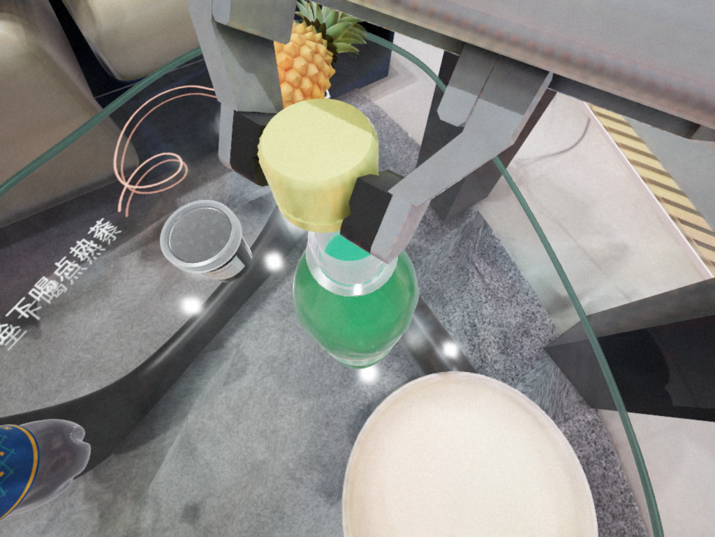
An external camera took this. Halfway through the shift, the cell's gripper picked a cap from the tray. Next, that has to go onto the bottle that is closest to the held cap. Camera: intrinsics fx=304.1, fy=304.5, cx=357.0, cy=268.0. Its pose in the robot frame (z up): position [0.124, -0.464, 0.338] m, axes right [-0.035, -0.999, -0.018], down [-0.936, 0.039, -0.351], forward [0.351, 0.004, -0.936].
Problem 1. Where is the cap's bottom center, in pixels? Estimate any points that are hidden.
(326, 188)
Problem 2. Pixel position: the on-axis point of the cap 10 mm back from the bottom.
(322, 164)
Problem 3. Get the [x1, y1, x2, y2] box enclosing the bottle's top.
[308, 192, 391, 267]
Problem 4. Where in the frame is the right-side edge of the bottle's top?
(391, 222)
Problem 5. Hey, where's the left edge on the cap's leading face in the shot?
(275, 195)
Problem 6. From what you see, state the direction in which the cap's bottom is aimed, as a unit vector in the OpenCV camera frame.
[0.04, 0.41, 0.91]
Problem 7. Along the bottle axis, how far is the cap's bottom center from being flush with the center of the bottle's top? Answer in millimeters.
5 mm
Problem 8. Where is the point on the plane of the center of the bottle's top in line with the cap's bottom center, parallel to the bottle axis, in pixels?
(328, 197)
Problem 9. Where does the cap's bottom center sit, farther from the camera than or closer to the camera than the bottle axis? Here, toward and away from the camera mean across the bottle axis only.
Farther
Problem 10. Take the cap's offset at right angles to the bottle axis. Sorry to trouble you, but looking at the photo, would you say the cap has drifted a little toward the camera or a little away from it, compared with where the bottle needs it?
away
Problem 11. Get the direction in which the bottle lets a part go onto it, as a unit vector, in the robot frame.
[0.00, 0.00, -1.00]
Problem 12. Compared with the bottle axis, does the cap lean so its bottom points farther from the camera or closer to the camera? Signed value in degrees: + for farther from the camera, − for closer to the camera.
-4
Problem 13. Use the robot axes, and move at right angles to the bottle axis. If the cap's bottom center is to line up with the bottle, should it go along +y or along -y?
-y
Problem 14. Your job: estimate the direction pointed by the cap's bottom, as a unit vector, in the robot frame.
[-0.06, -0.02, -1.00]
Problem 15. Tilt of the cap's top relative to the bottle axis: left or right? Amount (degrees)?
1 degree left
